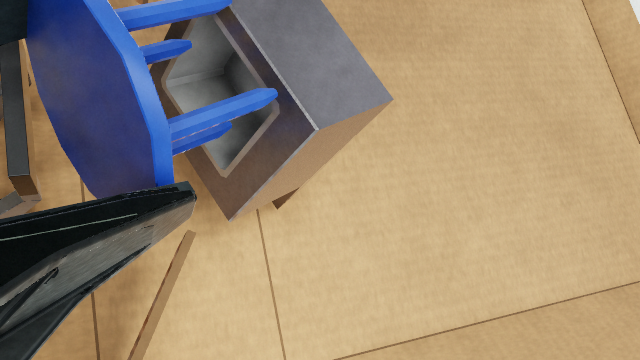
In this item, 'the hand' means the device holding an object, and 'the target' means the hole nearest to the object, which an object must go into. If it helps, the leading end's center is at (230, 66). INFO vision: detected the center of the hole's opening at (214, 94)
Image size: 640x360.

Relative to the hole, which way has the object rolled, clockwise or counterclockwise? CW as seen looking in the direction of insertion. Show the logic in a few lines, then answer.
Across its leading end, its midline runs from (206, 18) to (253, 114)
Matched to the hole, that would run from (202, 25) to (259, 108)
So it's rolled about 14° clockwise
Final answer: Clockwise
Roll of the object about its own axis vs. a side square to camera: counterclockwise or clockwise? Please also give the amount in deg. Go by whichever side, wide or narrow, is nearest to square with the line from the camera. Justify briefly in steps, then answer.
Across its leading end, its midline runs from (206, 18) to (253, 114)
Square to the camera, that would run from (212, 13) to (246, 117)
So it's rolled about 14° counterclockwise
Final answer: Counterclockwise, 14 degrees
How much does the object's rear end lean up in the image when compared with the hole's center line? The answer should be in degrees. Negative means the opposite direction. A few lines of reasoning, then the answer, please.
Leading end at (230, 66)
30 mm back along its center line: (120, 99)
If it were straight, that would be at (123, 91)
The difference has a component of 7.1 px down in the image
At about 4.8 px/mm, that's 7.1 / 4.8 = 1.5 mm
Its rear end leans asin(1.5 / 30) = 3° that way, so its leading end points up in the image
Final answer: -3
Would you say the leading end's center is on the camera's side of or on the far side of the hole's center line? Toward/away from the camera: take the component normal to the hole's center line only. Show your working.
Leading end at (230, 66), hole at (214, 94)
Gap along the axis ≈ 2.6 mm
Pushed straight in, it lands at (238, 64)
Its miss has a component of 30.9 px towards the camera
Scale that way ≈ 2.35 px/mm
Offset = 30.9 / 2.35 = 13.1 mm
Final answer: Camera's side
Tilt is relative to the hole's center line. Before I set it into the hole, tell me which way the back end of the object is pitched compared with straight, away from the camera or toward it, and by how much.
Away from the camera by 5°
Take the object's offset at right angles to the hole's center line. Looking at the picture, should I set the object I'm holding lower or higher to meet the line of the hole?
lower
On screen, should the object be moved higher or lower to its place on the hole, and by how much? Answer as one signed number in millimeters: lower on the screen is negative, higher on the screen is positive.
-6.0 mm
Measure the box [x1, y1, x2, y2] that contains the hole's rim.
[164, 5, 275, 172]
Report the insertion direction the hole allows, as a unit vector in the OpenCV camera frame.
[0.64, -0.33, 0.70]
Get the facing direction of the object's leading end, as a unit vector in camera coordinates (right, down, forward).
[0.69, -0.38, 0.62]
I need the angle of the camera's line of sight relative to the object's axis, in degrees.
56 degrees
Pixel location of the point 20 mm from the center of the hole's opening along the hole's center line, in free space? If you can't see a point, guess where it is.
(152, 111)
